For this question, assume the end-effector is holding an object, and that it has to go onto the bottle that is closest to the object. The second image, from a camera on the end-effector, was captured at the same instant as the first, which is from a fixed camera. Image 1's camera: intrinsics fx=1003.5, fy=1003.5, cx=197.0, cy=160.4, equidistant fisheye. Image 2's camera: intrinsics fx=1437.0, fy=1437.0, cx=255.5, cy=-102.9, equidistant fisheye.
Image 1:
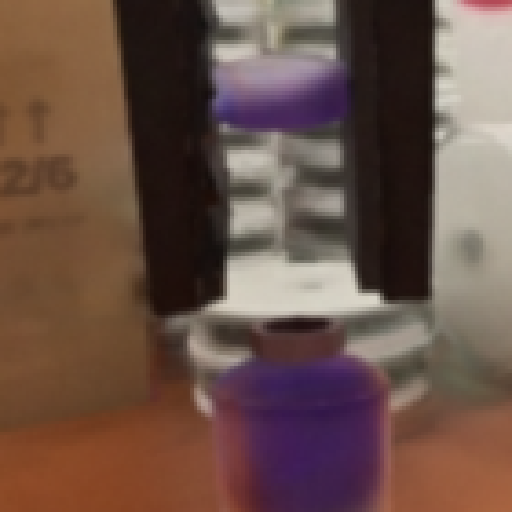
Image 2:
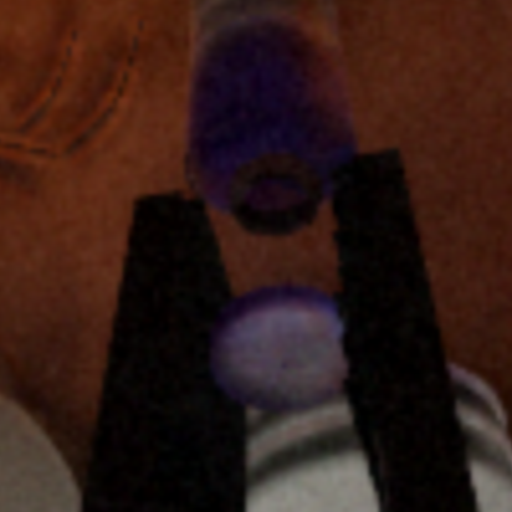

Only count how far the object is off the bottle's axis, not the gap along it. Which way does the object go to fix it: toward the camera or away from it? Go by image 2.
Away from the camera, 7 mm.

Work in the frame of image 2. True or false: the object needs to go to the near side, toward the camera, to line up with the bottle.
False

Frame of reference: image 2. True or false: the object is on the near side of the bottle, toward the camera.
True

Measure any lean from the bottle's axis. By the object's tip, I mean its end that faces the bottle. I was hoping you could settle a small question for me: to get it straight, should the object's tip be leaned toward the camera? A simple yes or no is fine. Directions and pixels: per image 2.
Yes

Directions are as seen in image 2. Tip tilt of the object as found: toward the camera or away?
As found, the tip is tilted 13° away from the camera.

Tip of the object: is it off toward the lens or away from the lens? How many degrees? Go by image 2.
Away from the lens, 13°
